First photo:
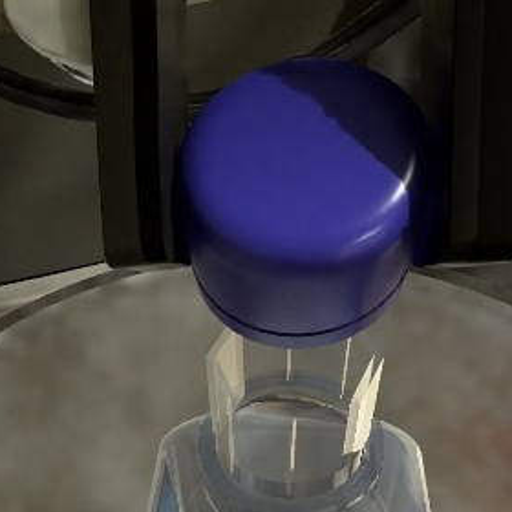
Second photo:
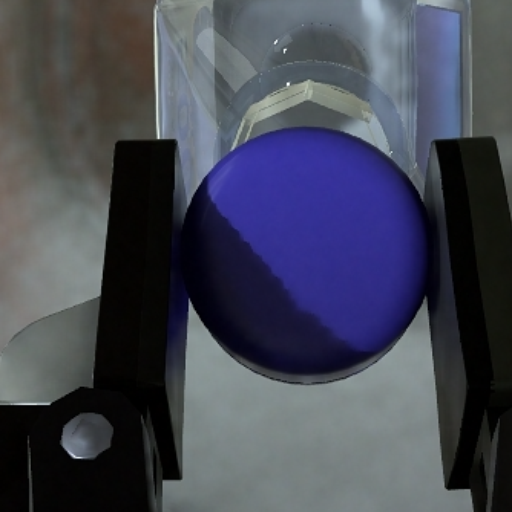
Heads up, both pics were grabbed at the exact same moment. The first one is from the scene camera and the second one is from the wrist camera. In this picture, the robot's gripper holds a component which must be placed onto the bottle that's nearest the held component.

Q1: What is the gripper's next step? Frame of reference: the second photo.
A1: Swing the component's tail end 23 degrees toward the bottom of the picture, pivoting on its leading end. Move the component 10.9 mm toward the top of the picture. Then slide it straight on.
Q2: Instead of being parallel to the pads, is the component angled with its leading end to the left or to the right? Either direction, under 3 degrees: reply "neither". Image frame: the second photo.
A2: neither
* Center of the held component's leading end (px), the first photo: (298, 251)
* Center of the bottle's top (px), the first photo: (292, 356)
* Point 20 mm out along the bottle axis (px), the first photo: (297, 242)
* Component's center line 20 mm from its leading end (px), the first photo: (301, 159)
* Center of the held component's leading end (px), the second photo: (306, 270)
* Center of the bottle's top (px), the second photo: (309, 179)
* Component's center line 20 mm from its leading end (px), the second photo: (306, 247)
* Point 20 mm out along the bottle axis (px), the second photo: (307, 205)
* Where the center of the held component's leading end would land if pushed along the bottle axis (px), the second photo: (307, 251)
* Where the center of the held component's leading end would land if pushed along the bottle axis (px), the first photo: (296, 309)
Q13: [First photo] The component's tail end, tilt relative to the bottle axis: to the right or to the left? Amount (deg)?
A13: Left, 1 degree
